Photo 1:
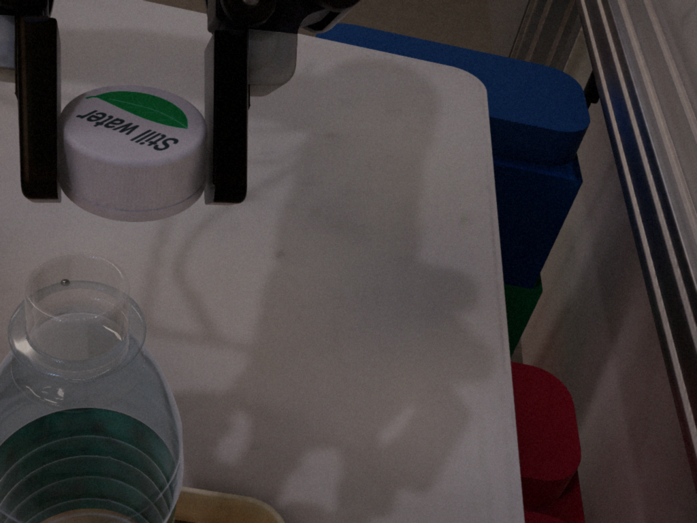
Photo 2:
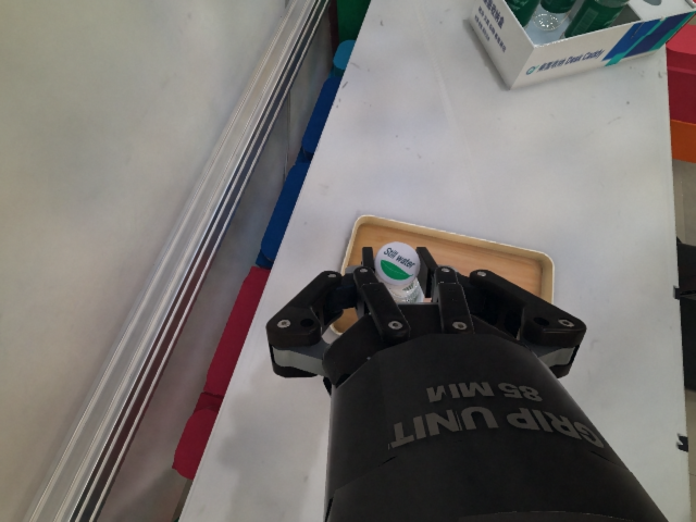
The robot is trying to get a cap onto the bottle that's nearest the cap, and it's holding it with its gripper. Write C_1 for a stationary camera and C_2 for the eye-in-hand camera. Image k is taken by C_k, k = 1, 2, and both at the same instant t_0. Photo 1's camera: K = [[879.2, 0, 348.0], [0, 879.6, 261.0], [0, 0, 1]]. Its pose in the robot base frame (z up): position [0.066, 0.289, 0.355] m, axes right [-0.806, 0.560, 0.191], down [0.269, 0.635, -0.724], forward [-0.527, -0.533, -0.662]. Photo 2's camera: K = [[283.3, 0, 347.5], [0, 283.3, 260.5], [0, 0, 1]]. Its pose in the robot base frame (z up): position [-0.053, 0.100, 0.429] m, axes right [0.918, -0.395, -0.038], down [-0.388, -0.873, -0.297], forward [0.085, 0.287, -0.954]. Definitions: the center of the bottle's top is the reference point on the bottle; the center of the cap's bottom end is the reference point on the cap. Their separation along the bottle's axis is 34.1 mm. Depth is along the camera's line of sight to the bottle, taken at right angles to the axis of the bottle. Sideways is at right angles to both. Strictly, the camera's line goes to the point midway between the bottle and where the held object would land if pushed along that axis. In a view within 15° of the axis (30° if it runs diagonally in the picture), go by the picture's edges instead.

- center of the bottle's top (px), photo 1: (77,285)
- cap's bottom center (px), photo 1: (133,177)
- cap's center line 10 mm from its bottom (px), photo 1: (134,141)
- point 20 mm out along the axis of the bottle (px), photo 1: (76,225)
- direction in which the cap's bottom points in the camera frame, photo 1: [-0.17, 0.74, 0.65]
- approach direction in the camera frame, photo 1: [-0.19, 0.72, 0.66]
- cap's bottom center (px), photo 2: (394,268)
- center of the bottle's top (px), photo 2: (404,278)
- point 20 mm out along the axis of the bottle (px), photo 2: (408,271)
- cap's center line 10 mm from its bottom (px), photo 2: (396,265)
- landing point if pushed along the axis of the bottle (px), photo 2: (389,279)
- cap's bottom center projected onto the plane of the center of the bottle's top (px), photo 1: (129,282)
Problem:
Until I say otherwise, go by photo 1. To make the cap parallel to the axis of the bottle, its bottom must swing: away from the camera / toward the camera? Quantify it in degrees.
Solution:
1.6° away
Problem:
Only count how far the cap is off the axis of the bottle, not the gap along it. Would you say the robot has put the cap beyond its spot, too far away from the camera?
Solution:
Yes
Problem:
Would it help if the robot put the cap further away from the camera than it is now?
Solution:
No
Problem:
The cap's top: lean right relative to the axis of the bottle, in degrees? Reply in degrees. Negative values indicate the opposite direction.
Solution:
-0.8
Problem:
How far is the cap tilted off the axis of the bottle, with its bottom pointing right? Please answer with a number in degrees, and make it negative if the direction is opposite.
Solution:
0.8
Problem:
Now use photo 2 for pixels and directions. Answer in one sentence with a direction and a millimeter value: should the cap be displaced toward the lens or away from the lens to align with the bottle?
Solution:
It should be displaced 7.2 mm away from the lens.
